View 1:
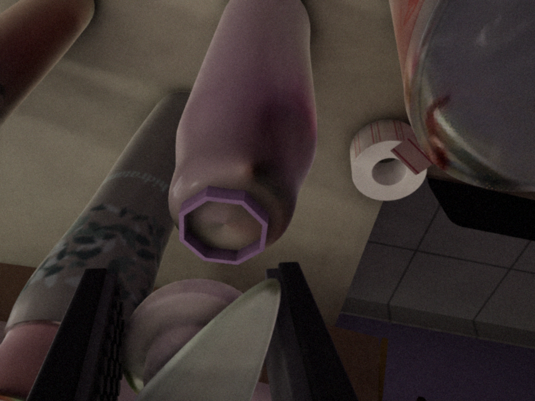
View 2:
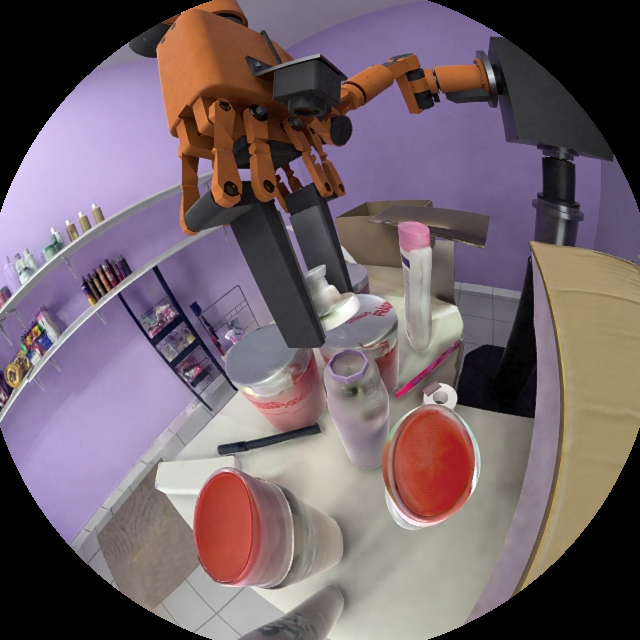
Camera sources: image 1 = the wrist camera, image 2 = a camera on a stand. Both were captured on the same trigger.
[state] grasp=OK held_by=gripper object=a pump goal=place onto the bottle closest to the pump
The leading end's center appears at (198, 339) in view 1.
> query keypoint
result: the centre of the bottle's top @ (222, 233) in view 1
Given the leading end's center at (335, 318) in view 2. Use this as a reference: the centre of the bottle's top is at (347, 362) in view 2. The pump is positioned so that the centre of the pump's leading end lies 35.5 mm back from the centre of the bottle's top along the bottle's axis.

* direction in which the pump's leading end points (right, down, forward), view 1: [-0.09, -0.29, 0.95]
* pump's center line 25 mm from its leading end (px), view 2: (311, 277)
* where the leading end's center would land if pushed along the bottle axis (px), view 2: (347, 362)
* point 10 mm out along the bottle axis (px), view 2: (344, 351)

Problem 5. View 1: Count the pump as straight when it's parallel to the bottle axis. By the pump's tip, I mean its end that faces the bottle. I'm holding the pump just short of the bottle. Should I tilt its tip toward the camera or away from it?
Toward the camera.

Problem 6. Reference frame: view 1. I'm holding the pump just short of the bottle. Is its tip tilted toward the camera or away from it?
Away from the camera.
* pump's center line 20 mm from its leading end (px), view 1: (193, 397)
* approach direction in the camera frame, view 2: [0.25, 0.78, 0.57]

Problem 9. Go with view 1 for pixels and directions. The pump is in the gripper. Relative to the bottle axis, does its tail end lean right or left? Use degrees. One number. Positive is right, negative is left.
4.4
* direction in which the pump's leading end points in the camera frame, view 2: [0.50, 0.83, 0.25]
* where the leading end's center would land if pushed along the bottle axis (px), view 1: (222, 232)

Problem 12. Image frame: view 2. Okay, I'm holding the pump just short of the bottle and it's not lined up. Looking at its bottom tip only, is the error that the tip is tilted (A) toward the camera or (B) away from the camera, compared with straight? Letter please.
A

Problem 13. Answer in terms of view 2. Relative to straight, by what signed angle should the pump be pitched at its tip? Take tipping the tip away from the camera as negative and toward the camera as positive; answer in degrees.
-19.4°
